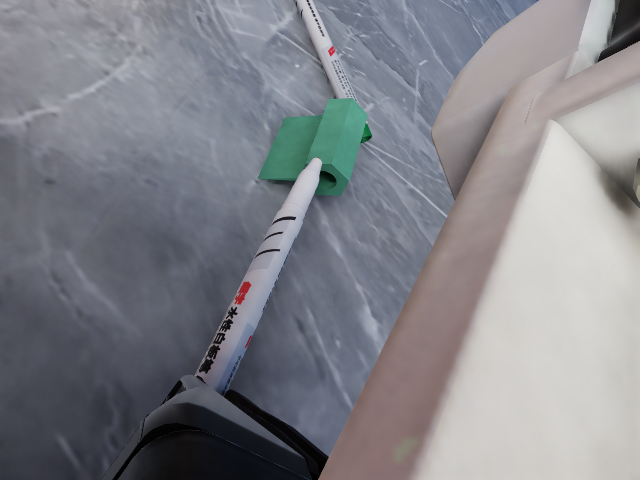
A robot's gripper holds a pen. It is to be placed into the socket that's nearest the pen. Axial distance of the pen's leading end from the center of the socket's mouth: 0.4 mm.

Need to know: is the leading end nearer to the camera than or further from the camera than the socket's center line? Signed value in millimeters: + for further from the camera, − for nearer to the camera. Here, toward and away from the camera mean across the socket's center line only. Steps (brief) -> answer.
Leading end at (319, 157), socket at (323, 180)
Gap along the axis ≈ 0.4 mm
Pushed straight in, it lands at (319, 157)
Its miss has a component of 20.4 px nearer to the camera
Scale that way ≈ 1.63 px/mm
Offset = 20.4 / 1.63 = 12.5 mm
Answer: -12.5
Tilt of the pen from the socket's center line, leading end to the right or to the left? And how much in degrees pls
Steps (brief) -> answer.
Leading end at (319, 157)
50 mm back along its center line: (271, 257)
If it were straight, that would be at (282, 262)
The difference has a component of 12.5 px to the left
At about 2.98 px/mm, that's 12.5 / 2.98 = 4.2 mm
Its tail end leans asin(4.2 / 50) = 5° that way, so its leading end points to the right
Answer: Right, 5°
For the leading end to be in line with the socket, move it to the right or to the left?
Right
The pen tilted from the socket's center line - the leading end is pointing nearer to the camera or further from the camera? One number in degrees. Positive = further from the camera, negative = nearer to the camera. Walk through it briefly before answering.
Leading end at (319, 157)
50 mm back along its center line: (271, 257)
If it were straight, that would be at (282, 262)
The difference has a component of 0.9 px nearer to the camera
At about 1.43 px/mm, that's 0.9 / 1.43 = 0.6 mm
Its tail end leans asin(0.6 / 50) = 1° that way, so its leading end points further from the camera
Answer: 1
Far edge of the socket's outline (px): (320, 188)
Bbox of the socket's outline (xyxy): [310, 170, 336, 189]
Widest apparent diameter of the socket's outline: 26 px
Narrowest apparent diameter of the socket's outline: 17 px
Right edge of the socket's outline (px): (336, 184)
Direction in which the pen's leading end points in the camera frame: [0.32, -0.77, 0.55]
